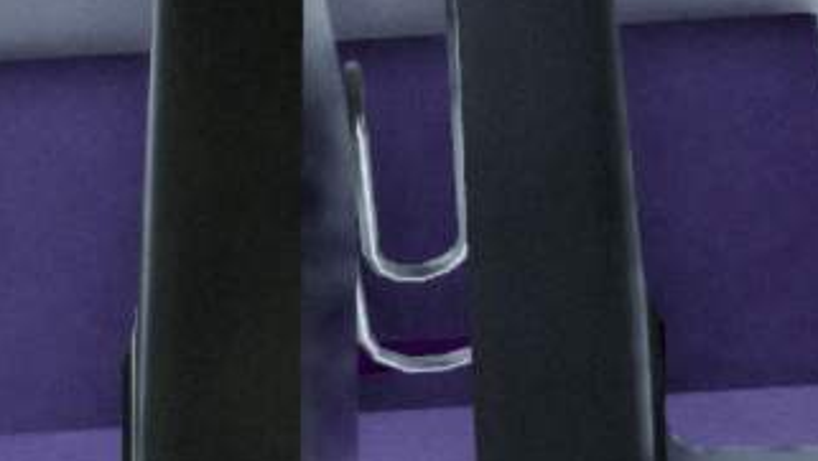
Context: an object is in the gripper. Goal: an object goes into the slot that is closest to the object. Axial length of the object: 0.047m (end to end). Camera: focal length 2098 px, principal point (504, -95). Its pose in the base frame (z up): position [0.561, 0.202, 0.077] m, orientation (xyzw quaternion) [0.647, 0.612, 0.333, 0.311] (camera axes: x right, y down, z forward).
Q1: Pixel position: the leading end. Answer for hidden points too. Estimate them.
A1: (443, 368)
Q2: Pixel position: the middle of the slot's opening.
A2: (406, 356)
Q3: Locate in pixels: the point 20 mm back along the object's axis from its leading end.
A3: (419, 153)
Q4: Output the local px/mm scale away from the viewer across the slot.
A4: 15.1
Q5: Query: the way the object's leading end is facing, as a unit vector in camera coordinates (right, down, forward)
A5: [0.04, 0.73, 0.68]
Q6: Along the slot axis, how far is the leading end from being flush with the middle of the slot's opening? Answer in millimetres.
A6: 1.0 mm
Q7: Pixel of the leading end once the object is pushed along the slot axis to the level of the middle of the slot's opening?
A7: (444, 374)
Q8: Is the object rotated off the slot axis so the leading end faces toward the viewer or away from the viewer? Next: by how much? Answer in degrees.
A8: Toward, 11.4°
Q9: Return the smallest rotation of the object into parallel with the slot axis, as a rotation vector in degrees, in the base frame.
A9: [0, 11, 0]
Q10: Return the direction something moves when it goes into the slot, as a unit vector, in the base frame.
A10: [1.00, 0.00, 0.00]
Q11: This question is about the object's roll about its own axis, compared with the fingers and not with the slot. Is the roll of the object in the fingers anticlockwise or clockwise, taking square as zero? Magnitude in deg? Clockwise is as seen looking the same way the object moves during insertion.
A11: Anticlockwise, 7.7°
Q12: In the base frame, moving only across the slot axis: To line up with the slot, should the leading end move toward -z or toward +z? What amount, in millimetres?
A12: -z, 1.4 mm
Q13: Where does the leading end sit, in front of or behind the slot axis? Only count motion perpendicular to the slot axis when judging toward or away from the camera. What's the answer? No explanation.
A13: In front
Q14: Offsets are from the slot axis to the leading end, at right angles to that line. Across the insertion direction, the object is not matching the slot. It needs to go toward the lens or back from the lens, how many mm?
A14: Back from the lens, 1.6 mm.
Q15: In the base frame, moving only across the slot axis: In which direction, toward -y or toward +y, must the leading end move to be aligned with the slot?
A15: -y
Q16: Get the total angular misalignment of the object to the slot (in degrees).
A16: 11.5°
